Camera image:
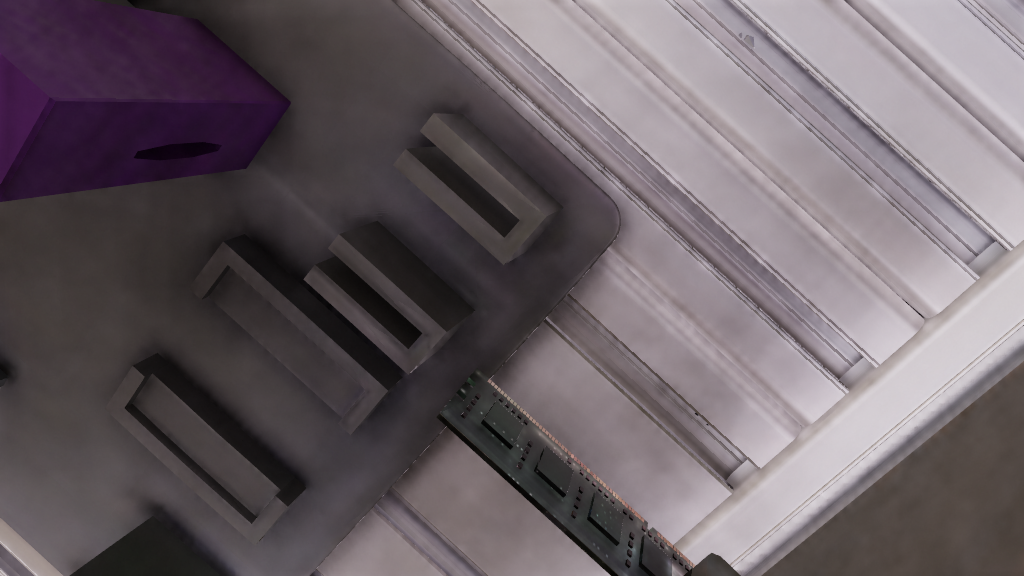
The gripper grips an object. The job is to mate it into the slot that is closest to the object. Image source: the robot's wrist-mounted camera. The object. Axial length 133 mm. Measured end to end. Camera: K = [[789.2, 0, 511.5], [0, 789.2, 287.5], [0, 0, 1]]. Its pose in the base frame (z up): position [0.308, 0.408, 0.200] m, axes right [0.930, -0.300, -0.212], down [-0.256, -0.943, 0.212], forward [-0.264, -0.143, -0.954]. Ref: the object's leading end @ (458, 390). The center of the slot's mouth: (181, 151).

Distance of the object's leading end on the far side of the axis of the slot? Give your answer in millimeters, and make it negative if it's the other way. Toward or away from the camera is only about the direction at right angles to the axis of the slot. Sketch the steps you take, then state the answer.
Leading end at (458, 390), slot at (181, 151)
Gap along the axis ≈ 81.3 mm
Pushed straight in, it lands at (180, 143)
Its miss has a component of 6.2 px toward the camera
Scale that way ≈ 2.02 px/mm
Offset = 6.2 / 2.02 = 3.1 mm
Answer: -3.1

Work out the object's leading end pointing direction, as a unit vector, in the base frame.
[-0.53, 0.85, 0.00]

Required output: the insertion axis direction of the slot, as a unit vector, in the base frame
[-0.53, 0.85, 0.00]

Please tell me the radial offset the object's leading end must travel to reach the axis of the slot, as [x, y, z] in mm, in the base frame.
[-2.0, -1.3, -2.2]
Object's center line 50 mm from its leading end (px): (631, 544)
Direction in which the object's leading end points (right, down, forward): [-0.75, -0.66, 0.02]
